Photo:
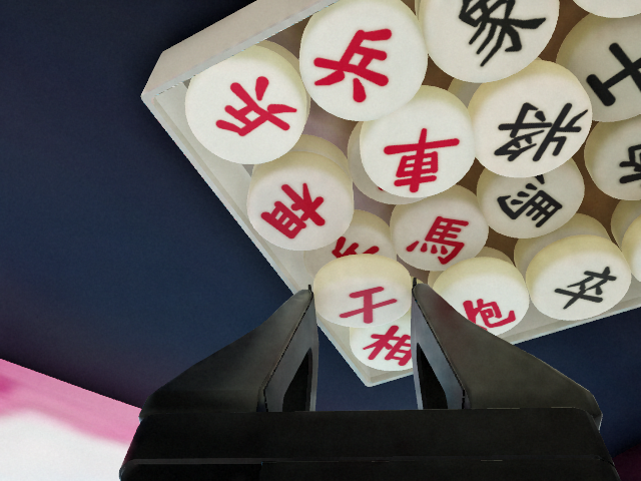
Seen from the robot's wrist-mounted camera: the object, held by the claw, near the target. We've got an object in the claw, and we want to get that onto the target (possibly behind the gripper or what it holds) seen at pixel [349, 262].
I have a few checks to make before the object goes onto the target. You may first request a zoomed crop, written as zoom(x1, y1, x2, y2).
zoom(270, 170, 460, 360)
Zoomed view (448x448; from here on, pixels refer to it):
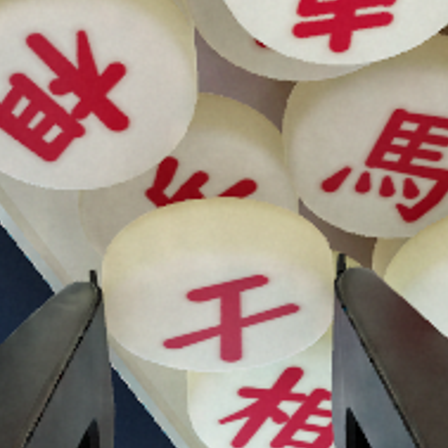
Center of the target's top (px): [188, 218]
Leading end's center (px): [216, 254]
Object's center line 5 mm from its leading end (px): [218, 291]
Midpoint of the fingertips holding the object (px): [218, 319]
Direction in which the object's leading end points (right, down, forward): [0.00, -0.81, 0.58]
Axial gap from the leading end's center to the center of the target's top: 6 mm
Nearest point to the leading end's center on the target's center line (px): [189, 256]
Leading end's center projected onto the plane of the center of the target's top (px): [214, 216]
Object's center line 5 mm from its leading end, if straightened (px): [217, 285]
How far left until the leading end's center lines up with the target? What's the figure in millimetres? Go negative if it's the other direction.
3
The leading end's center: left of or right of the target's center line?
Right
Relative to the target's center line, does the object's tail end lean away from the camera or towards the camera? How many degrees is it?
Away, 13.6°
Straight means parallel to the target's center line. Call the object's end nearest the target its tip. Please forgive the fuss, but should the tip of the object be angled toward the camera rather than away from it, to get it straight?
No
